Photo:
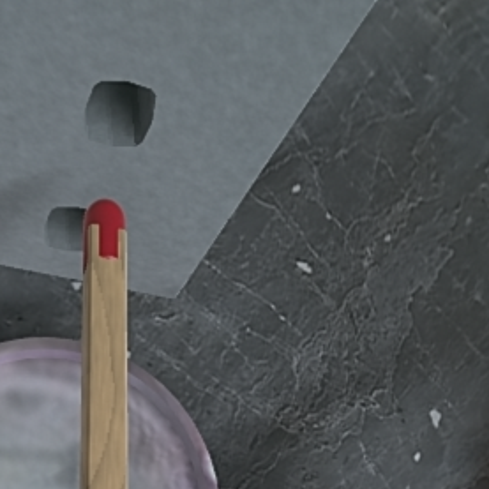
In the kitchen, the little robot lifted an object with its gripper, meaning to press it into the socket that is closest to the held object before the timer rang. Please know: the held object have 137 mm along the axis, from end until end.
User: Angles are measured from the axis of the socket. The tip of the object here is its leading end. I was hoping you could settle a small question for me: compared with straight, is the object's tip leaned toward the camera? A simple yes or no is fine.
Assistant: No
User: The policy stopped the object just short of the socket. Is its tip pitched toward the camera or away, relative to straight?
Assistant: Its tip is pitched away from the camera.
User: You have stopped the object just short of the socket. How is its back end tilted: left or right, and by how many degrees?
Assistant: Left, 3°
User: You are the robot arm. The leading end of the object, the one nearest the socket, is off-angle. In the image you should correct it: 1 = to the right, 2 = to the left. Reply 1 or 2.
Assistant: 2
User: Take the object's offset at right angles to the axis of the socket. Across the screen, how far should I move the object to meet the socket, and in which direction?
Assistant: 3.7 mm to the right
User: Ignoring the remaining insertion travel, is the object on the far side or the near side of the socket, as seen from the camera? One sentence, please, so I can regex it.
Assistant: It is on the far side.
